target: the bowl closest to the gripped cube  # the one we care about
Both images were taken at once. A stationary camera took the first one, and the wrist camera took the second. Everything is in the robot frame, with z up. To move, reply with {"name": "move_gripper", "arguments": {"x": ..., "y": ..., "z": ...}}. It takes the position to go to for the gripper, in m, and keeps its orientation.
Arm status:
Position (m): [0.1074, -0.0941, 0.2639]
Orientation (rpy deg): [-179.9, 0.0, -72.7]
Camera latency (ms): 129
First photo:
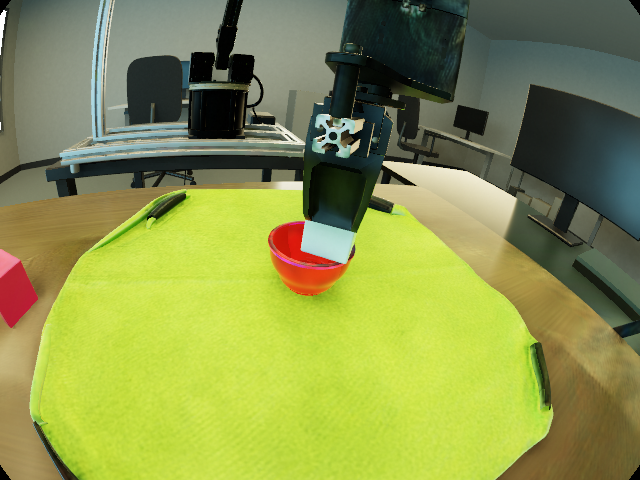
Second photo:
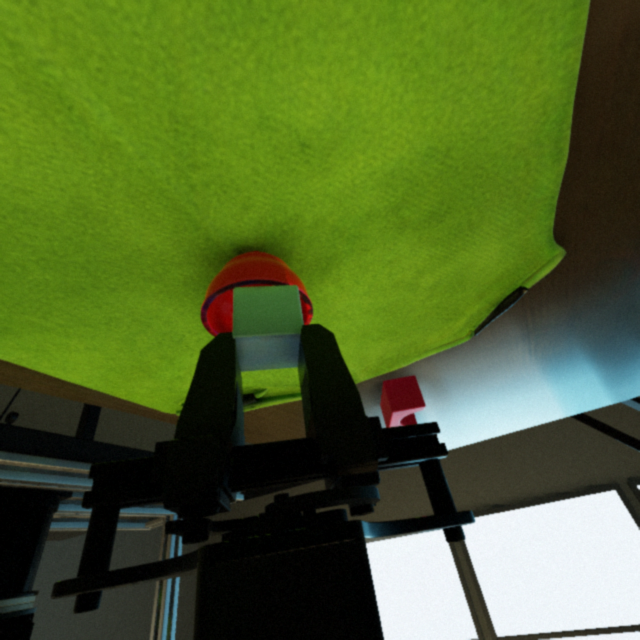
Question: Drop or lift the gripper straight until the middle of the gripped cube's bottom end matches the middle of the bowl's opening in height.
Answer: {"name": "move_gripper", "arguments": {"x": 0.1074, "y": -0.0941, "z": 0.2629}}
